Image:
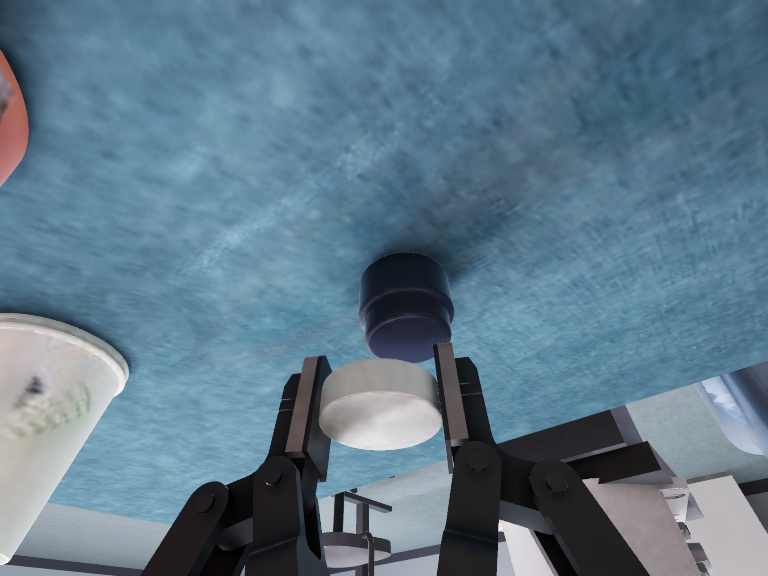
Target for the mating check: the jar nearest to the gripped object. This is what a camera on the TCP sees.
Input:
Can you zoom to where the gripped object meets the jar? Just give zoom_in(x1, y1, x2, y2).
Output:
zoom_in(270, 240, 500, 470)
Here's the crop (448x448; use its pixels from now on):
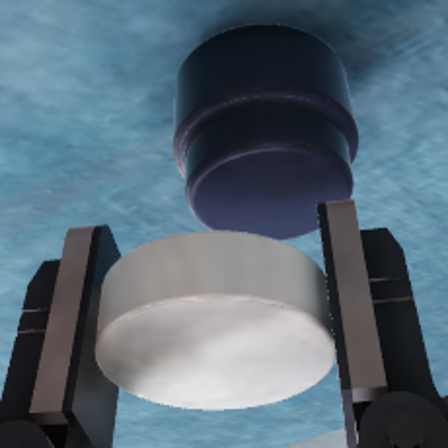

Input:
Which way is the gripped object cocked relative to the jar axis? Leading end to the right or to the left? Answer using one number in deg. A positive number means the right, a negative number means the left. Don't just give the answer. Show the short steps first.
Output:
Leading end at [215, 294]
10 mm back along its center line: [215, 347]
If it were straight, that would be at [217, 347]
The difference has a component of 1.4 px to the left
At about 5.94 px/mm, that's 1.4 / 5.94 = 0.2 mm
Its rear end leans asin(0.2 / 10) = 1° that way, so its leading end points to the right
=> 1

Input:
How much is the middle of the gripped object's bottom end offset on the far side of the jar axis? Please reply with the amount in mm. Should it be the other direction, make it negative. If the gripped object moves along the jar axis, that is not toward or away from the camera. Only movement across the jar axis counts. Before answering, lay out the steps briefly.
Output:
Leading end at [215, 294], jar at [270, 199]
Gap along the axis ≈ 23.7 mm
Pushed straight on, it lands at [212, 186]
Its miss has a component of 16.2 px nearer to the camera
Scale that way ≈ 2.97 px/mm
Offset = 16.2 / 2.97 = 5.5 mm
=> -5.5
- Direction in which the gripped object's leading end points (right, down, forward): [-0.01, -0.71, 0.71]
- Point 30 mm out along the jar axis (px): [282, 338]
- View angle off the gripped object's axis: 60°
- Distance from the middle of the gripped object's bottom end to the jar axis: 12.6 mm
